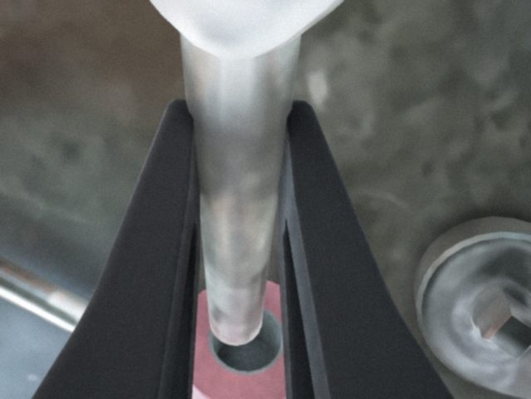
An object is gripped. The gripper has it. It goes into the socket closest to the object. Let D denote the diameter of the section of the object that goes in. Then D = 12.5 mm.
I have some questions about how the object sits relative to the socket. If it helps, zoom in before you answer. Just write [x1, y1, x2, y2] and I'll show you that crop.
[90, 119, 370, 399]
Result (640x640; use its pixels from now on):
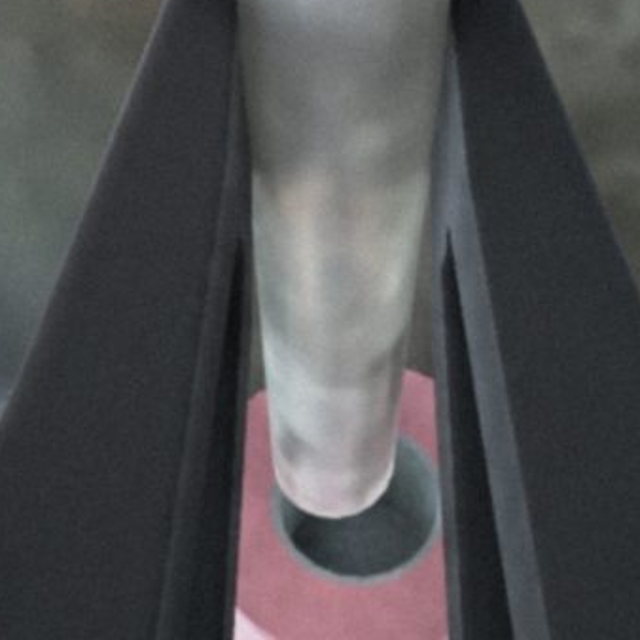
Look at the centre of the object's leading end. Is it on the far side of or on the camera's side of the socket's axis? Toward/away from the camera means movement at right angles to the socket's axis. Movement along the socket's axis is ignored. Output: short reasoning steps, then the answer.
Leading end at [333, 463], socket at [358, 500]
Gap along the axis ≈ 14.4 mm
Pushed straight in, it lands at [332, 522]
Its miss has a component of 22.6 px towards the camera
Scale that way ≈ 8.19 px/mm
Offset = 22.6 / 8.19 = 2.8 mm
Final answer: Camera's side
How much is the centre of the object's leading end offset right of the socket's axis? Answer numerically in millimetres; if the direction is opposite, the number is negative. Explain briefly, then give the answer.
Leading end at [333, 463], socket at [358, 500]
Gap along the axis ≈ 14.4 mm
Pushed straight in, it lands at [332, 522]
Its miss has a component of 25.9 px left
Scale that way ≈ 8.79 px/mm
Offset = 25.9 / 8.79 = 2.9 mm
Final answer: -2.9
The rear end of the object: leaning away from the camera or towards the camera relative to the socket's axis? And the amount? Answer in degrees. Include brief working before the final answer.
If it were straight, the object would be seen about 27° from end-on
It's seen about 20° from end-on
Its rear end leans 27 - 20 = 7° towards the camera, so its leading end points away from the camera
Final answer: Towards, 7°
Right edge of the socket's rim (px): [438, 503]
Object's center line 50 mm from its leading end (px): [338, 231]
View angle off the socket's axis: 25°
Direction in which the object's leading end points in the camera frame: [-0.05, 0.52, 0.86]
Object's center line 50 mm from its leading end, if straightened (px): [340, 167]
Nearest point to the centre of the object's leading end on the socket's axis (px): [362, 441]
